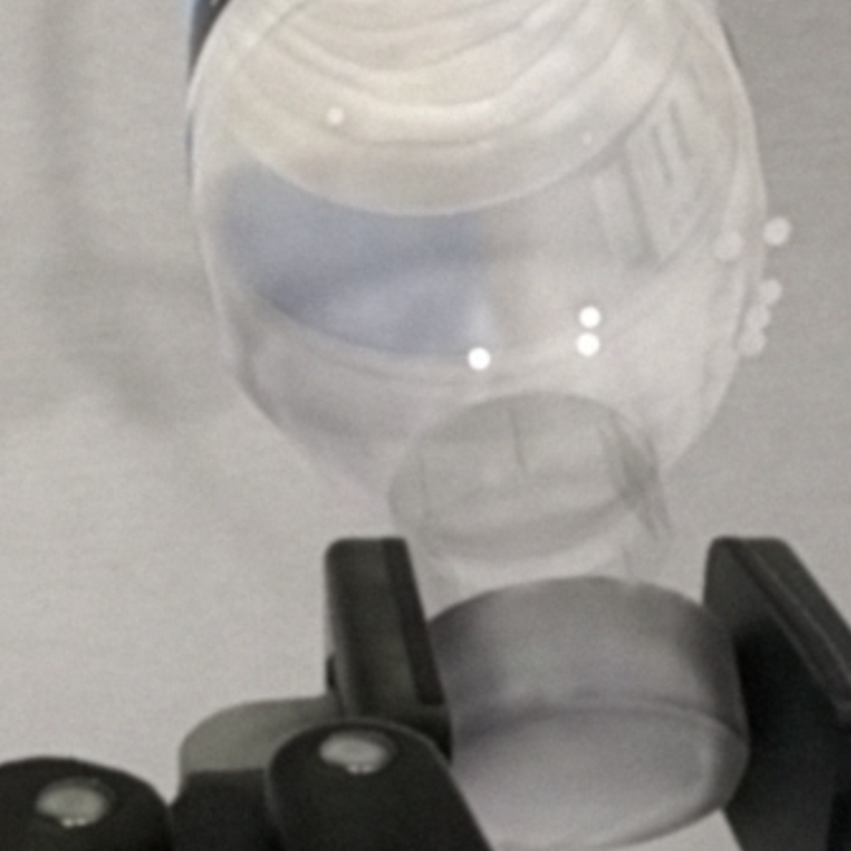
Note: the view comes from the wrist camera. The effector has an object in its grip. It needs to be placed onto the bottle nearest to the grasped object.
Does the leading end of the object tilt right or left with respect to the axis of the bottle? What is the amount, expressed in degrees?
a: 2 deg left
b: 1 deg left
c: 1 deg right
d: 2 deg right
d
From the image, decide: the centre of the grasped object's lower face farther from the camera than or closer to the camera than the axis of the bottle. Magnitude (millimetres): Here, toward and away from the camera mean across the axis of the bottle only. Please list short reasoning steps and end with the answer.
Leading end at [558, 661], bottle at [536, 563]
Gap along the axis ≈ 7.8 mm
Pushed straight on, it lands at [546, 596]
Its miss has a component of 33.9 px farther from the camera
Scale that way ≈ 7.59 px/mm
Offset = 33.9 / 7.59 = 4.5 mm
Answer: 4.5 mm farther
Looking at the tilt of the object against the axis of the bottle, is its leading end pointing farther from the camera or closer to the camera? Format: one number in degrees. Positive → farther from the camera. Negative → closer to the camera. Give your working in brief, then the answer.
If it were straight, the object would be seen about 50° from end-on
It's seen about 61° from end-on
Its back end leans 61 - 50 = 11° farther from the camera, so its leading end points closer to the camera
Answer: -11
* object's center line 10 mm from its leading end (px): [571, 765]
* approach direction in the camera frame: [-0.02, -0.69, 0.73]
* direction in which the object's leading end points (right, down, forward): [-0.02, -0.81, 0.58]
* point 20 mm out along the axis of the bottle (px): [567, 742]
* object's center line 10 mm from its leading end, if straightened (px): [574, 752]
